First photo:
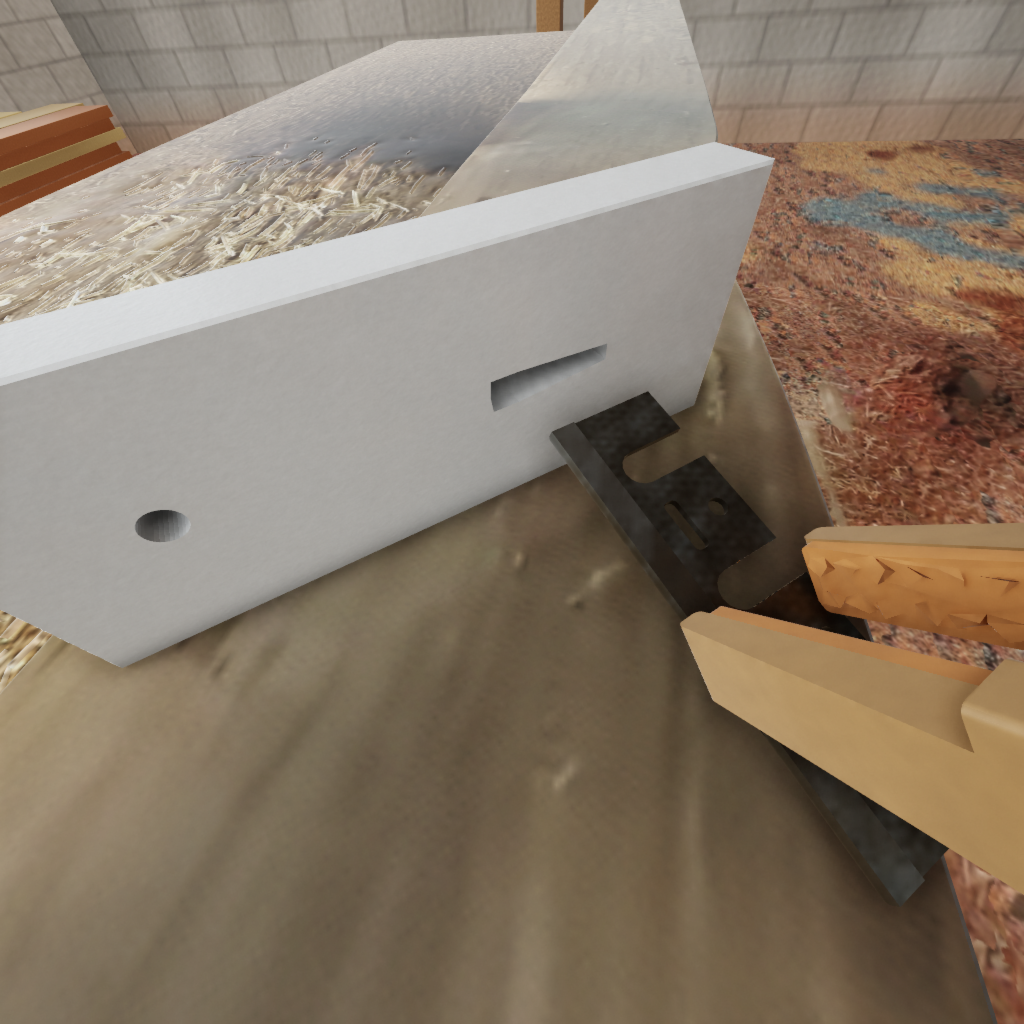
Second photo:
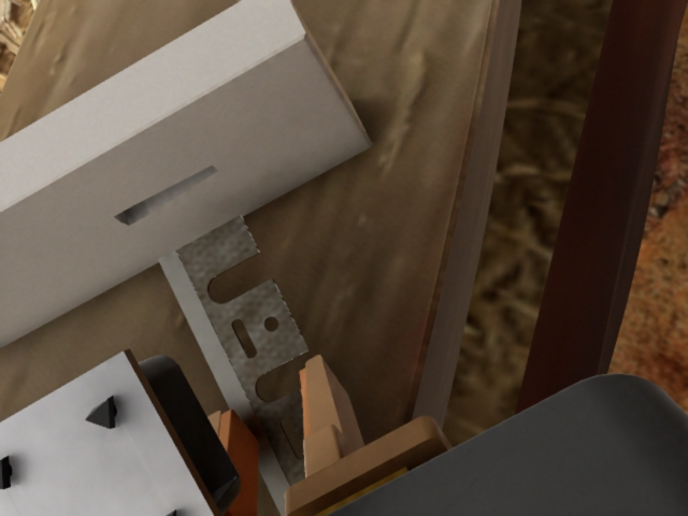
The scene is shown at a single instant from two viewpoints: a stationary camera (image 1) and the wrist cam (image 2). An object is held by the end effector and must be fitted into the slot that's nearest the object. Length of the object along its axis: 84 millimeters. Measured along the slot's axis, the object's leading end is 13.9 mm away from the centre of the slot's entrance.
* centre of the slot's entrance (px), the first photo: (550, 374)
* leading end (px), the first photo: (599, 414)
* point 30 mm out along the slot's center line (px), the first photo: (641, 457)
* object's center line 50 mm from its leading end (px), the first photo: (771, 628)
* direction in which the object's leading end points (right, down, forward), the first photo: [-0.50, -0.79, 0.36]
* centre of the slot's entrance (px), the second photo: (167, 195)
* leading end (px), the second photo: (199, 237)
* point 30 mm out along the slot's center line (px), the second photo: (205, 295)
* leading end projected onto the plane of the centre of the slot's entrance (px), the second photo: (182, 193)
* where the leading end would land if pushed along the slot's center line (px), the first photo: (562, 380)
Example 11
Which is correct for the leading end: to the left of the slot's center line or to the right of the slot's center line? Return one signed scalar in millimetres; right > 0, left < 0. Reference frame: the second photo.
3.8
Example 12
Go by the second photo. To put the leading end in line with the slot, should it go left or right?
left
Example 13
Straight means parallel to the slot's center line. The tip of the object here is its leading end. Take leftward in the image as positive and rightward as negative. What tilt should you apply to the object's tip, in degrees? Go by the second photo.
-5°
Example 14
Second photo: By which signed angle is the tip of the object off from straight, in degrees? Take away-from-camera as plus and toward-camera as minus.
-13°
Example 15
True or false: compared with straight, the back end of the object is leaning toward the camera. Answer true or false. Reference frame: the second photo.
false
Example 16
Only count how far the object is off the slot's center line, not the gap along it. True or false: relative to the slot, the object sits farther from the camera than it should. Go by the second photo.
True
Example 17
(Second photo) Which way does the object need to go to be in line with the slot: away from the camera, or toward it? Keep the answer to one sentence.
It needs to go toward the camera.
